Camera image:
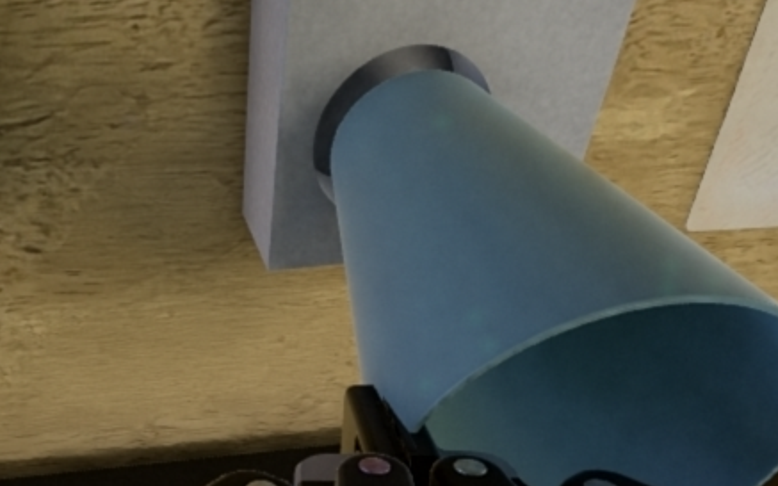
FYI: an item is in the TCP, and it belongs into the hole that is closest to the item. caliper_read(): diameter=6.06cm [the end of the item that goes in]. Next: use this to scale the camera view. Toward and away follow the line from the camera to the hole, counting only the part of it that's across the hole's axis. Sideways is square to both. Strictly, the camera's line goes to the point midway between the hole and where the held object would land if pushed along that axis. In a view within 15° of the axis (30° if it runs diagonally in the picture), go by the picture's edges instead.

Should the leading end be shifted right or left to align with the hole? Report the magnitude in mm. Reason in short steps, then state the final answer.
Leading end at (410, 145), hole at (403, 138)
Gap along the axis ≈ 6.0 mm
Pushed straight in, it lands at (403, 137)
Its miss has a component of 0.5 px right
Scale that way ≈ 3.23 px/mm
Offset = 0.5 / 3.23 = 0.2 mm
=> 0.2 mm left
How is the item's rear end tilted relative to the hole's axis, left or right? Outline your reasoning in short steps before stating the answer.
Leading end at (410, 145)
50 mm back along its center line: (464, 237)
If it were straight, that would be at (481, 226)
The difference has a component of 20.6 px left
At about 3.86 px/mm, that's 20.6 / 3.86 = 5.3 mm
Its rear end leans asin(5.3 / 50) = 6° that way, so its leading end points right
=> left
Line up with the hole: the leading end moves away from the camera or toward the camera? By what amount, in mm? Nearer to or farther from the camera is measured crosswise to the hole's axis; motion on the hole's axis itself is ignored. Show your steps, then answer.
Leading end at (410, 145), hole at (403, 138)
Gap along the axis ≈ 6.0 mm
Pushed straight in, it lands at (403, 137)
Its miss has a component of 0.3 px toward the camera
Scale that way ≈ 2.53 px/mm
Offset = 0.3 / 2.53 = 0.1 mm
=> 0.1 mm away
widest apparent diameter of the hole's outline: 198 px
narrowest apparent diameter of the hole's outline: 155 px
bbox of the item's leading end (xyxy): [330, 68, 490, 213]
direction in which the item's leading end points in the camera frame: [-0.12, -0.66, 0.74]
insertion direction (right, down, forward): [-0.20, -0.60, 0.78]
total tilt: 6°
